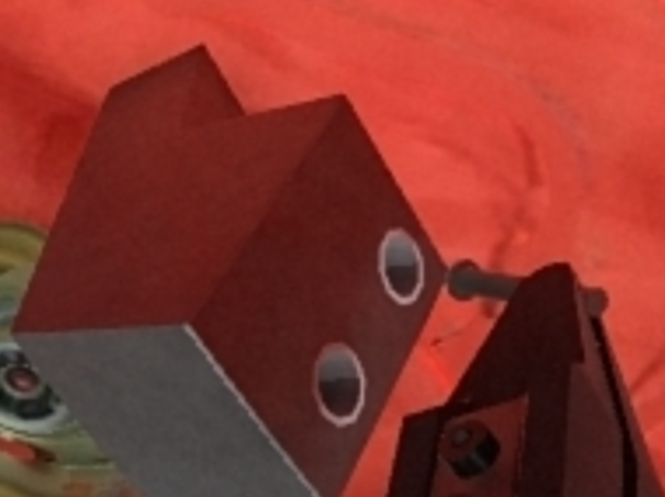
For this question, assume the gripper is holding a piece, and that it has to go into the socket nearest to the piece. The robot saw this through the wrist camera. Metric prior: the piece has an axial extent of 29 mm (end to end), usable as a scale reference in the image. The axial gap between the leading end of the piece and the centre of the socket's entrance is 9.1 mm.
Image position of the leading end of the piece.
[455, 278]

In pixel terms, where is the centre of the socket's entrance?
[401, 266]

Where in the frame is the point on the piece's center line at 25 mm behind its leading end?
[577, 299]

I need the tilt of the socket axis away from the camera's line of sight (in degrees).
56°

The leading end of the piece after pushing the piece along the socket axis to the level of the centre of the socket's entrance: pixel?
[404, 285]

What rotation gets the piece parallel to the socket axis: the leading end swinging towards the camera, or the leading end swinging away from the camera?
towards

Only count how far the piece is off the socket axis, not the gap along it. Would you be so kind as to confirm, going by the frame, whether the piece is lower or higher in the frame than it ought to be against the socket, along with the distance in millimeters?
Lower, 2.9 mm

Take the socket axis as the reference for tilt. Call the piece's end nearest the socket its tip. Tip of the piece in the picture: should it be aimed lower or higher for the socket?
lower

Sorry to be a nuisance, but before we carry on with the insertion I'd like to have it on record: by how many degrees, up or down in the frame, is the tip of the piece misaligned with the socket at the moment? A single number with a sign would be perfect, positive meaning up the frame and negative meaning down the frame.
+11°
